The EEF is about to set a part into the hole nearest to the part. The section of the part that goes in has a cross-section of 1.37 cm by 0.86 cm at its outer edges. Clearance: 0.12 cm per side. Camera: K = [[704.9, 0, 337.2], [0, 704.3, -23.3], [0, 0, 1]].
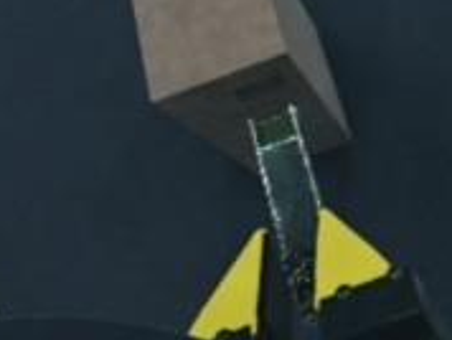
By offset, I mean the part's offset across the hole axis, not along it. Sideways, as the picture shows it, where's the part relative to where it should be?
Too far right
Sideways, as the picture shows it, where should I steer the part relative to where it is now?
Further left
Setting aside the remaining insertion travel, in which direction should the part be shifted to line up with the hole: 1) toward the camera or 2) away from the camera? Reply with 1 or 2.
2
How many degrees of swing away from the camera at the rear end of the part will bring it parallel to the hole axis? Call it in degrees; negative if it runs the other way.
3
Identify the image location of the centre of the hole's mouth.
(261, 87)
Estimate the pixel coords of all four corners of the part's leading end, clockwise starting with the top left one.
(247, 118), (291, 102), (298, 111), (256, 127)
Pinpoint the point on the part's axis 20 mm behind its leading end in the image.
(291, 178)
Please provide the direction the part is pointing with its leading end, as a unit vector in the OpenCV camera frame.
[-0.29, -0.80, 0.53]
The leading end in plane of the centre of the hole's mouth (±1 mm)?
No
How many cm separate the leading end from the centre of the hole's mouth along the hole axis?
1.29 cm
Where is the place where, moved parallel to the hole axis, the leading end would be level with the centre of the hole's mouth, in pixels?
(263, 76)
